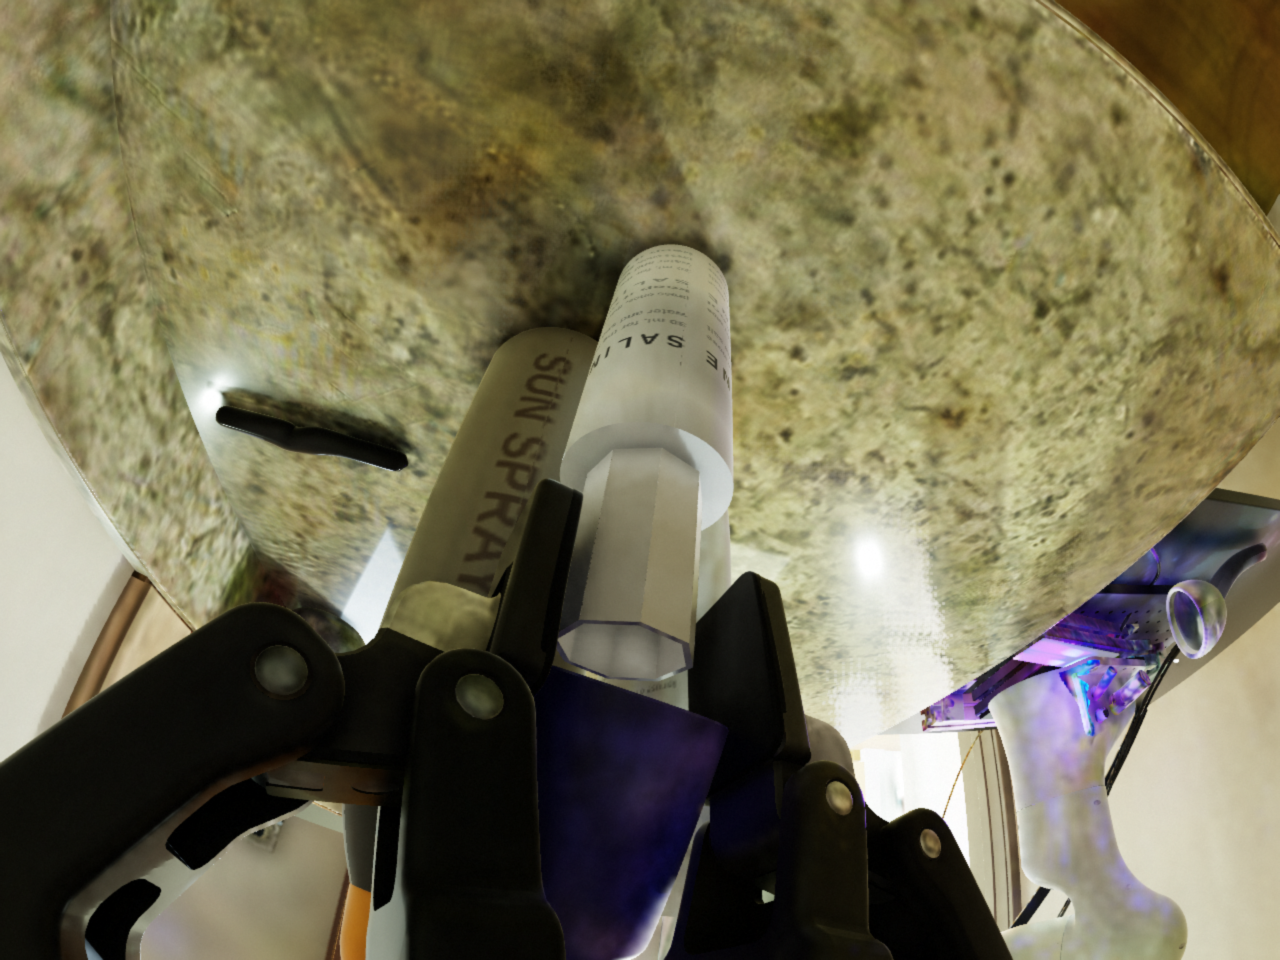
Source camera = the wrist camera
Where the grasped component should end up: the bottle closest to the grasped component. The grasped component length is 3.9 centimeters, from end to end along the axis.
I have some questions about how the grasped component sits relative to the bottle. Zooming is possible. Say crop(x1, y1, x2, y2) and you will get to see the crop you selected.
crop(400, 560, 800, 960)
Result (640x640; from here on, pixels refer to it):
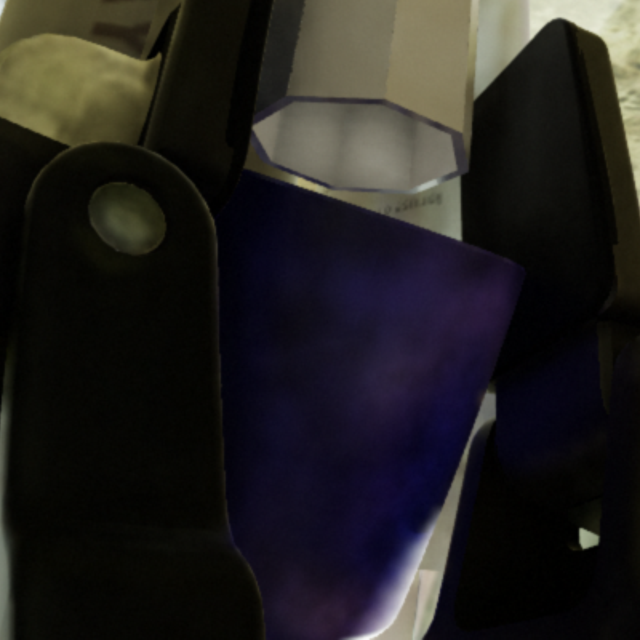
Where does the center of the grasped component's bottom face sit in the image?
[350, 216]
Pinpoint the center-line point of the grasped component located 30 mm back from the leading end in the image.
[249, 497]
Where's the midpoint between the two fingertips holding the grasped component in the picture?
[389, 6]
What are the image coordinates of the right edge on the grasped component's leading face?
[523, 269]
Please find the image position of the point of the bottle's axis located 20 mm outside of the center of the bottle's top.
[327, 341]
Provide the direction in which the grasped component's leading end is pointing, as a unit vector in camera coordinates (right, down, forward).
[0.31, -0.85, 0.42]
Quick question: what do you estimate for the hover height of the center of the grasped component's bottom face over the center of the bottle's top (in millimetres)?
7 mm
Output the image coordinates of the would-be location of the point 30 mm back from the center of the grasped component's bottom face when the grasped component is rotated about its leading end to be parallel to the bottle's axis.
[307, 523]
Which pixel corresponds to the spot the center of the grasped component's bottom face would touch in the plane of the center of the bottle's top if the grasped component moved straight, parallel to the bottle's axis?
[360, 149]
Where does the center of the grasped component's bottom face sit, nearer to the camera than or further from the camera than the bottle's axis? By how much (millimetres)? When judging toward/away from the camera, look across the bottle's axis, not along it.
0 mm
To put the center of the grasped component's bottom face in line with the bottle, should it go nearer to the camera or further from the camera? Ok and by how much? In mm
0 mm
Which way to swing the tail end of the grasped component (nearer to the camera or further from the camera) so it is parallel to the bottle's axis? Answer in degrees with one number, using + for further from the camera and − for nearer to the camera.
-17.0
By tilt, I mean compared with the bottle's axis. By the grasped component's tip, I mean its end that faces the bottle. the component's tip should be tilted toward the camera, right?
no
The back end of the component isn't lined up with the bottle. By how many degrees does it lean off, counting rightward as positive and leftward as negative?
-10.9°
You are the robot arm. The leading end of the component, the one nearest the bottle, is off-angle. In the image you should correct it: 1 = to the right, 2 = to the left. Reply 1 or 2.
2
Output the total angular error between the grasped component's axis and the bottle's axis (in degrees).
20.1°
